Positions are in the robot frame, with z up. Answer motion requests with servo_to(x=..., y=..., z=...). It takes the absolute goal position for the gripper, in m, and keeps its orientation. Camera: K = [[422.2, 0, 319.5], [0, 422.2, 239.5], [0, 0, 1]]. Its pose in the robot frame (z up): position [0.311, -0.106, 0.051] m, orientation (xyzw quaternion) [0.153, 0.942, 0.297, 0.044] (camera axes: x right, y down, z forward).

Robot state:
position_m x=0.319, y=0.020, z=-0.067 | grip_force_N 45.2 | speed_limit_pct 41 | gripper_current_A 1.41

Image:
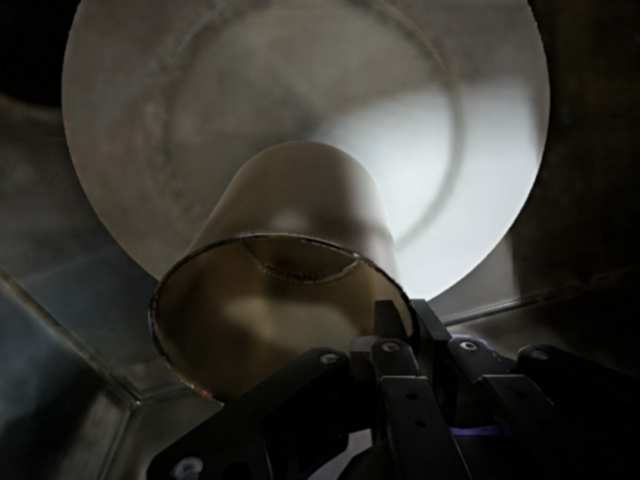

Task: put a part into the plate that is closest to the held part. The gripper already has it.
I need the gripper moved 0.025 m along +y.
servo_to(x=0.319, y=0.045, z=-0.067)

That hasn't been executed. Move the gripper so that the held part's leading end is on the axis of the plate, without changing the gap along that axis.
servo_to(x=0.313, y=-0.001, z=-0.067)
